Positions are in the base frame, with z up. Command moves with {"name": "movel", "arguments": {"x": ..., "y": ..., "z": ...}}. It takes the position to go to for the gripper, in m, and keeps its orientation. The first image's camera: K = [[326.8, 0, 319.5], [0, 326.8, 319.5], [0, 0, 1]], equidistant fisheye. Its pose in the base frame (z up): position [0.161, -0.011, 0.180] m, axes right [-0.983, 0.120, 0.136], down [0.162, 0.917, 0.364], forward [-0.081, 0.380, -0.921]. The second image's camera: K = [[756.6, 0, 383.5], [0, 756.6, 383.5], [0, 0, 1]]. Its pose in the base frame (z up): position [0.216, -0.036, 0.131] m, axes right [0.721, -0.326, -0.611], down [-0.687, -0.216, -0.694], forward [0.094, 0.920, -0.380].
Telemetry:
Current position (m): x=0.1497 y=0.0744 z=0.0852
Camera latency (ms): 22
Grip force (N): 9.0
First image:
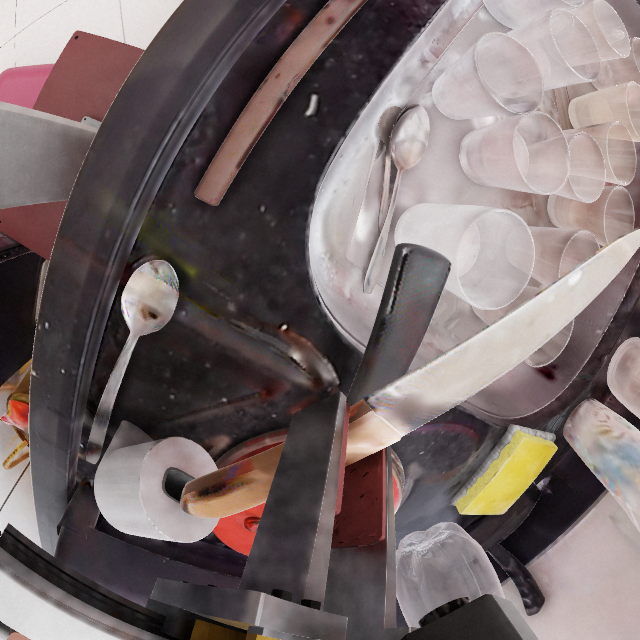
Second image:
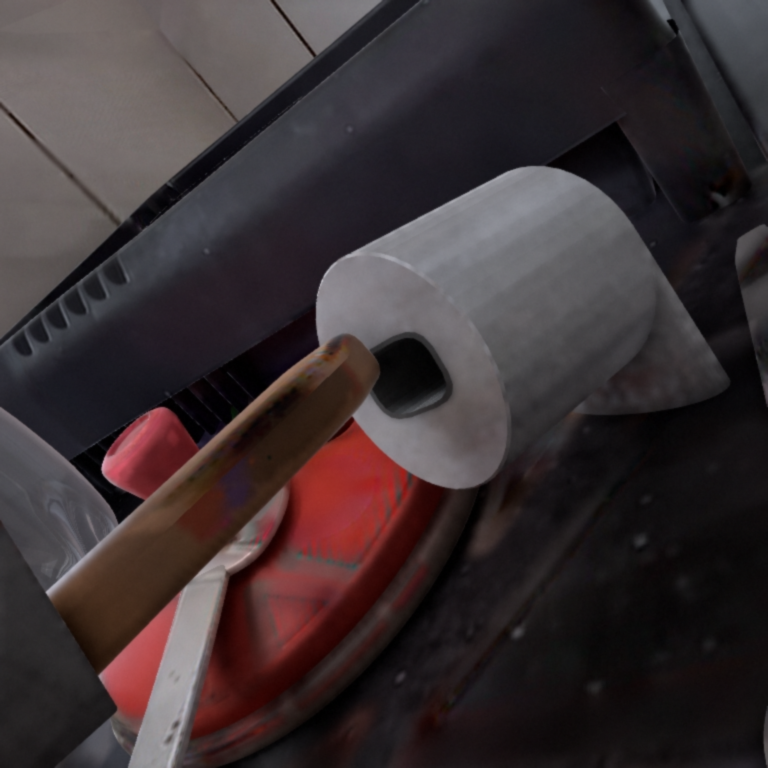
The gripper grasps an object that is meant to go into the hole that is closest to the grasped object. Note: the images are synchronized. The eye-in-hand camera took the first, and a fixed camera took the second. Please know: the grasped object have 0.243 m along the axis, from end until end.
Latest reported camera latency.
22 ms

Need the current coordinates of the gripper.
x=0.1497 y=0.0744 z=0.0852
